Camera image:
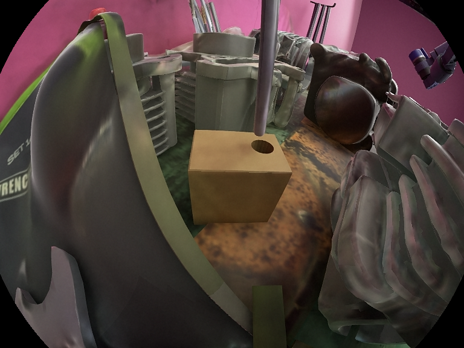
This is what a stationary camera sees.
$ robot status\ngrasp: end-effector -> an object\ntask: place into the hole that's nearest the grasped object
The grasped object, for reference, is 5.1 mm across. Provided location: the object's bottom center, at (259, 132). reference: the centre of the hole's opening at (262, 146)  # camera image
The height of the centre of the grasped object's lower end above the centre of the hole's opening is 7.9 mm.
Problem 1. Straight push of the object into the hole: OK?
No. Swing the object's back end 4.4° right and 12.9° away from the camera, pivoting on its bottom. Shift the object 3 mm right and 2 mm away from the camera. Then guide it straight in.
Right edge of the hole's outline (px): (273, 149)
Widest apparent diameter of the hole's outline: 23 px
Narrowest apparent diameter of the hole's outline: 13 px
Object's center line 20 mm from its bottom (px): (263, 92)
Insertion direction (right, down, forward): [-0.11, 0.71, 0.70]
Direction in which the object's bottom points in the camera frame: [0.02, 0.56, 0.83]
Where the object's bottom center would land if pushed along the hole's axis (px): (255, 147)
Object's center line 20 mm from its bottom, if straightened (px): (269, 89)
